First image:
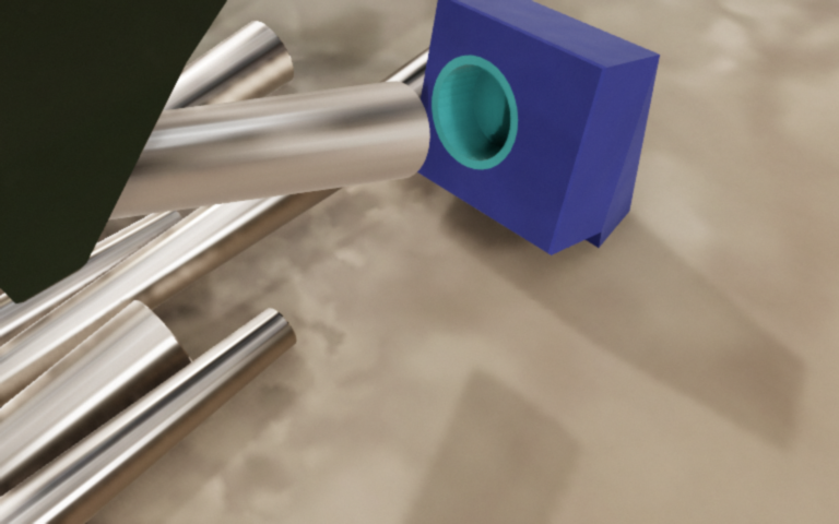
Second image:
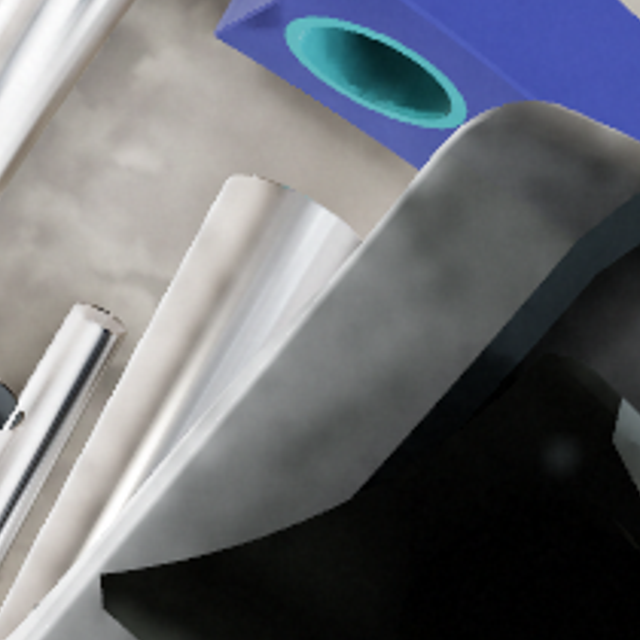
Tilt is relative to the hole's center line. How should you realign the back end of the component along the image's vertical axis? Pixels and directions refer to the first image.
Tilt it down

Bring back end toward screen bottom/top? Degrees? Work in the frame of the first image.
Toward screen bottom, 5°

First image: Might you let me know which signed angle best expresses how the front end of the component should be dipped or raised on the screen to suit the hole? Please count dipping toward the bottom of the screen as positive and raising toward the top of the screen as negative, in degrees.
-5°
